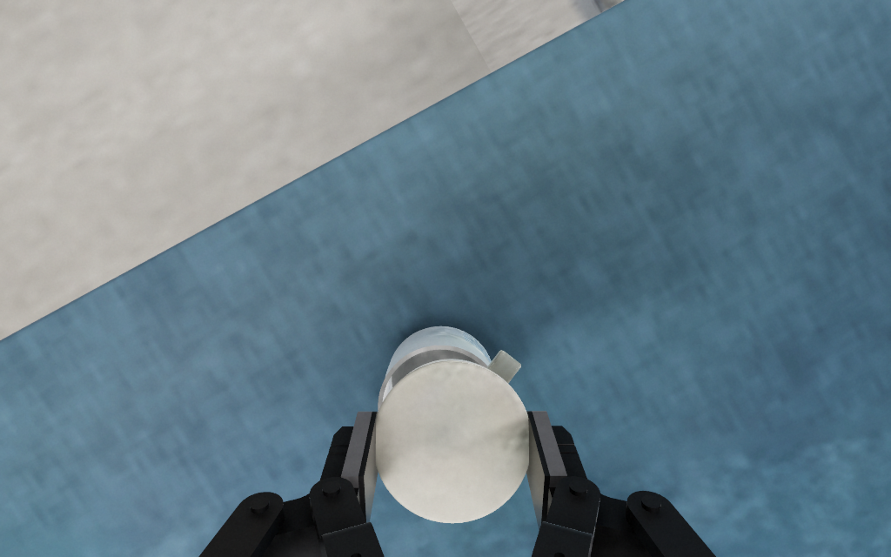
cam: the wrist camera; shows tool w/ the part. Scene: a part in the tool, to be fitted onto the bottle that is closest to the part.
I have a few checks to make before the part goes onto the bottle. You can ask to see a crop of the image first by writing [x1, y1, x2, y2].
[330, 280, 590, 540]
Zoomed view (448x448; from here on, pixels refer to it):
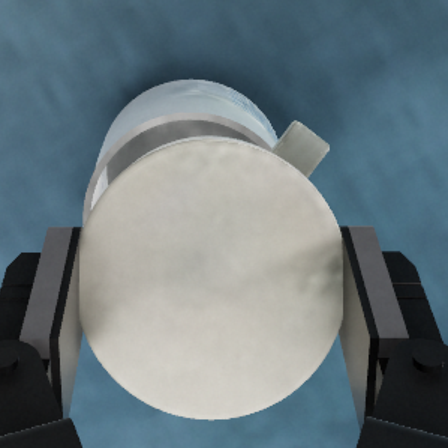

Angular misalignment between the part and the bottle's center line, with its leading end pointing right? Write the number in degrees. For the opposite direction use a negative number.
0

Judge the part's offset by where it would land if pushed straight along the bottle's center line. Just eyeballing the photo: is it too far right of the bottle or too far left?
It's too far right.

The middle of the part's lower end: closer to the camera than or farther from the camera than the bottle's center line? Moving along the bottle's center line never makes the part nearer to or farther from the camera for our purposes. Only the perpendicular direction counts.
farther

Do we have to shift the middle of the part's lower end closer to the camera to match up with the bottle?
yes

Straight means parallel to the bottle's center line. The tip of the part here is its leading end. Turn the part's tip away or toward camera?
toward

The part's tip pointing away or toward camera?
away
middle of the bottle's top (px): (190, 219)
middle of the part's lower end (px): (209, 259)
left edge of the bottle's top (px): (81, 221)
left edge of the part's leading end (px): (86, 262)
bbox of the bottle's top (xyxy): [82, 111, 299, 324]
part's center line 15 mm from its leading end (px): (210, 274)
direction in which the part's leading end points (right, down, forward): [-0.01, 0.07, 1.00]
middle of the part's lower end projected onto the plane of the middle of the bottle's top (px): (208, 246)
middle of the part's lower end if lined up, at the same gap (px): (190, 231)
